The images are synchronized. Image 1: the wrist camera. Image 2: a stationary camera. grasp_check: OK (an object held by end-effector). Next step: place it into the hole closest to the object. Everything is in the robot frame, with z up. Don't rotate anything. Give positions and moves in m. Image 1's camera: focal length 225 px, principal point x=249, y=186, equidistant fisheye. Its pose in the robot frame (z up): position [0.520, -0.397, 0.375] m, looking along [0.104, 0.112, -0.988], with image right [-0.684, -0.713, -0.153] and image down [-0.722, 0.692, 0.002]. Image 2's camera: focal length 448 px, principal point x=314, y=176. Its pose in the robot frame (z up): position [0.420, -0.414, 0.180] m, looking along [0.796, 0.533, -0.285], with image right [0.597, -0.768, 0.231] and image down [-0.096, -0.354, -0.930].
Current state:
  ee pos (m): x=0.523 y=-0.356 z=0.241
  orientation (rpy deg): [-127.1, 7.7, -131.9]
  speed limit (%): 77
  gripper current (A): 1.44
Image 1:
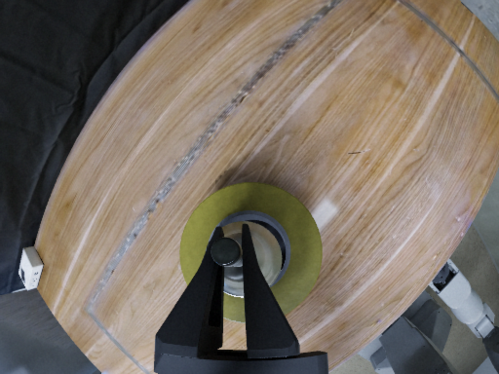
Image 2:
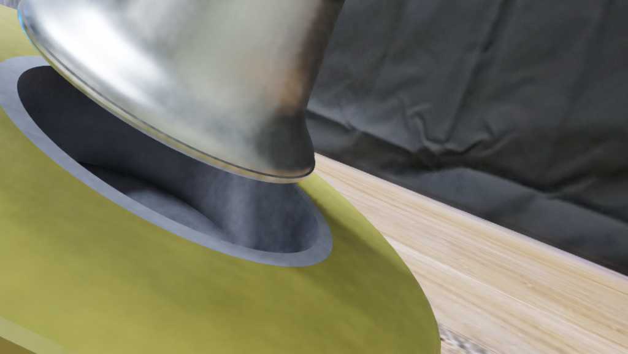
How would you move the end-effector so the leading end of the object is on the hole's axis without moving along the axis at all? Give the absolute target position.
x=0.527 y=-0.364 z=0.238
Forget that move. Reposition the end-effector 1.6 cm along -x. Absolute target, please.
x=0.507 y=-0.356 z=0.241
